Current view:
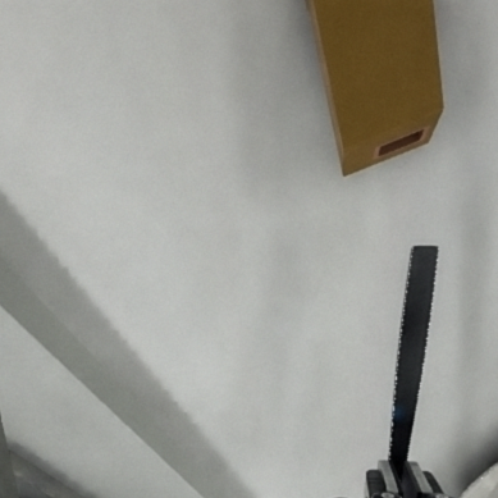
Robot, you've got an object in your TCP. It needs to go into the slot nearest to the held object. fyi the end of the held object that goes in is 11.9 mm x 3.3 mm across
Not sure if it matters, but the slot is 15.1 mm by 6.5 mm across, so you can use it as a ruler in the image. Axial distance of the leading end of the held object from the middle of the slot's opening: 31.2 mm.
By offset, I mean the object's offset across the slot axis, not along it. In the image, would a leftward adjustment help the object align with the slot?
Yes
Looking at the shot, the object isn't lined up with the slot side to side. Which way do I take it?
Left
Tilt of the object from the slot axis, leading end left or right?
Right
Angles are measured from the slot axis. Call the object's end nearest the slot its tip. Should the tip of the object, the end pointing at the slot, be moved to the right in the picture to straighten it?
No
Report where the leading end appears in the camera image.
(425, 246)
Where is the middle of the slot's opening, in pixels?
(400, 143)
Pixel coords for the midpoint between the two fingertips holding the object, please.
(394, 477)
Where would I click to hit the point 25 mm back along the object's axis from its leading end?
(415, 320)
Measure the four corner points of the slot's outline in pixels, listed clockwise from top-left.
(380, 146), (424, 128), (419, 140), (377, 157)
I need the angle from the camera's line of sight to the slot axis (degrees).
70
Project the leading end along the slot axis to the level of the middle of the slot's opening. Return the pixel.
(410, 137)
